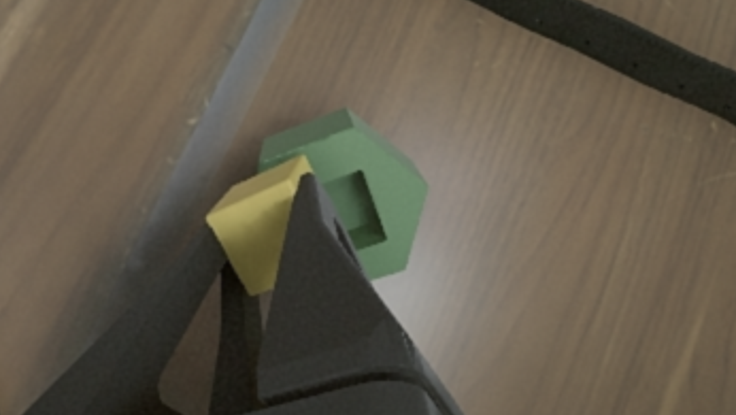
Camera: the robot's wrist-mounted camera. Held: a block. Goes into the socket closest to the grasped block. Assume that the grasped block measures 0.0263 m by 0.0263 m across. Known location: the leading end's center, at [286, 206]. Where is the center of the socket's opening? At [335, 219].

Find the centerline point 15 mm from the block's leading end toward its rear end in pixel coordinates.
[276, 225]

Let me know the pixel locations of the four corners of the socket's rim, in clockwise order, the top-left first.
[281, 198], [361, 169], [387, 240], [311, 265]

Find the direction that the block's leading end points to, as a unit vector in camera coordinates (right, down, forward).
[0.17, -0.32, 0.93]

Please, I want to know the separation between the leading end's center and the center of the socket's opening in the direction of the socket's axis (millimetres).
6 mm

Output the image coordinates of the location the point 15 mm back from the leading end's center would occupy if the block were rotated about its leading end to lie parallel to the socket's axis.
[285, 228]

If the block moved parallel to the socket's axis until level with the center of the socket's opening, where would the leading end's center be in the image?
[286, 199]

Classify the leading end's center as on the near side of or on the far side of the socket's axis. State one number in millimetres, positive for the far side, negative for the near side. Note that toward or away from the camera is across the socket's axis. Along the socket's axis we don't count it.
-9

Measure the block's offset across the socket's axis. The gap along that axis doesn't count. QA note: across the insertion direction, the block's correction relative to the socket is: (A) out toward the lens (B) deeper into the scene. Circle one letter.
B

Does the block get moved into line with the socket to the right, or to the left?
right

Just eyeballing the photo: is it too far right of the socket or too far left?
It's too far left.

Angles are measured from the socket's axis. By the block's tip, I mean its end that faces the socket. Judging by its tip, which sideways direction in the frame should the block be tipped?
Left

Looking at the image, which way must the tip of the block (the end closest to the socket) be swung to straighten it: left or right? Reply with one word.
left

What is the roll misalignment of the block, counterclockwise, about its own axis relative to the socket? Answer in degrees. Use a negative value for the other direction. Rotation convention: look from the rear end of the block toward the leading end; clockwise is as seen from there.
6

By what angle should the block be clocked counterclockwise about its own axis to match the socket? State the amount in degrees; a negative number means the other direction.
-6

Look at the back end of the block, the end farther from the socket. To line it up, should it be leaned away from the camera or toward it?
Away

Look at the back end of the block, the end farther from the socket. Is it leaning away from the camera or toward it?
Toward it
